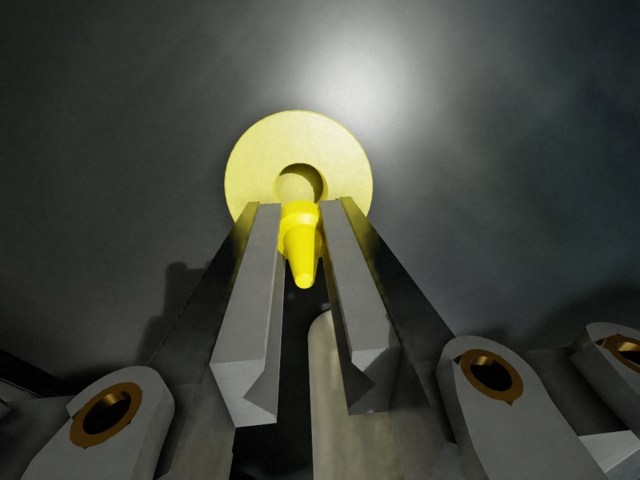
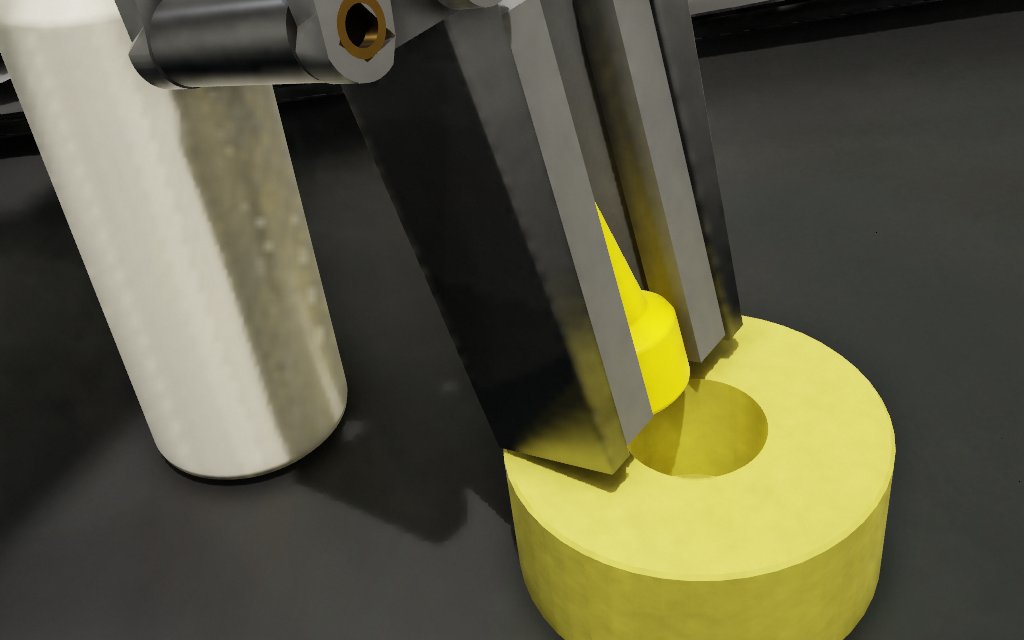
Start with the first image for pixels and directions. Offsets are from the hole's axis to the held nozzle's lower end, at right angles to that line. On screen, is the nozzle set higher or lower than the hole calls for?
lower

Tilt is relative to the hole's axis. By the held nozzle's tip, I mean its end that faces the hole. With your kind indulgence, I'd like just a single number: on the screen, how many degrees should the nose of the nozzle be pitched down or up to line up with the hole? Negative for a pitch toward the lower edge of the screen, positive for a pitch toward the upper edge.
-13°
